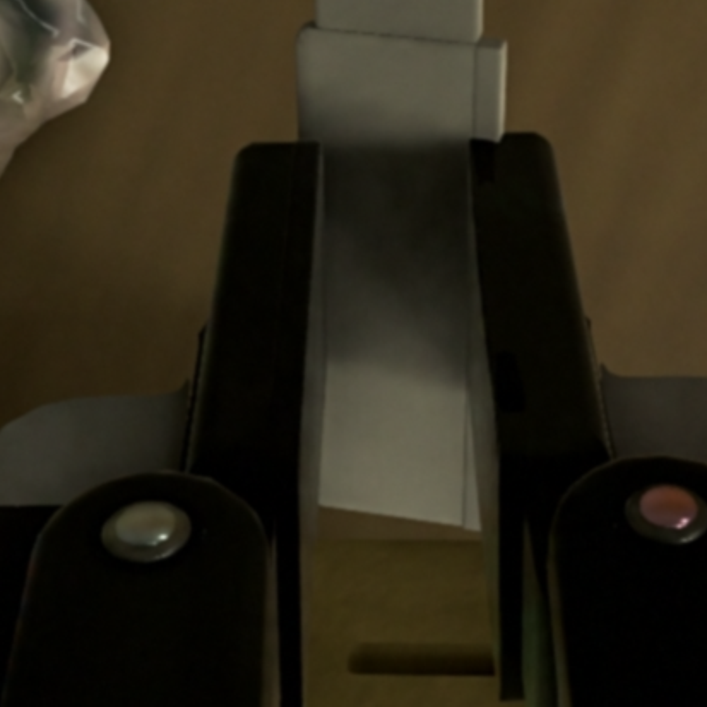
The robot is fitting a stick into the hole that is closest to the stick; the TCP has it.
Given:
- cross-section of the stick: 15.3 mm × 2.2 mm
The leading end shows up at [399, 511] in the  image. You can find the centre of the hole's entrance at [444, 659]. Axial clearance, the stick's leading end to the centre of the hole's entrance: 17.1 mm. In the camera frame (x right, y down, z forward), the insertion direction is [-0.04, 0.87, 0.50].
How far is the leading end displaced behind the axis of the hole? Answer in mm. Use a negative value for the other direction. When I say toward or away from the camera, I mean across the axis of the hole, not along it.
0
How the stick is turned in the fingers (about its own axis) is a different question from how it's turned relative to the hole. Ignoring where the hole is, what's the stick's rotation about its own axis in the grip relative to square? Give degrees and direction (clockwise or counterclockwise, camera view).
15° clockwise
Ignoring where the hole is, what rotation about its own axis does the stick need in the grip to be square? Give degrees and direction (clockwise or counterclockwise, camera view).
15° counterclockwise
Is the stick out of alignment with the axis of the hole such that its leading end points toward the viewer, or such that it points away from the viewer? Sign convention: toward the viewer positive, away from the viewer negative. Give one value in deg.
-1
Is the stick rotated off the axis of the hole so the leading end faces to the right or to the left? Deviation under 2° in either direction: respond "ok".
ok
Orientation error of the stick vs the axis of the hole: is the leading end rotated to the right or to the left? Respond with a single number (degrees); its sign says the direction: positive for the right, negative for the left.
1
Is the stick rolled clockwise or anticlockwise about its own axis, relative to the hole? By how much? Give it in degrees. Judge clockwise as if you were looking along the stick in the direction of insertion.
clockwise, 13°
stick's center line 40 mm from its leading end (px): [398, 81]
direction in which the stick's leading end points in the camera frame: [-0.03, 0.86, 0.51]
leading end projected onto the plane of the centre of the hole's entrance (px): [396, 662]
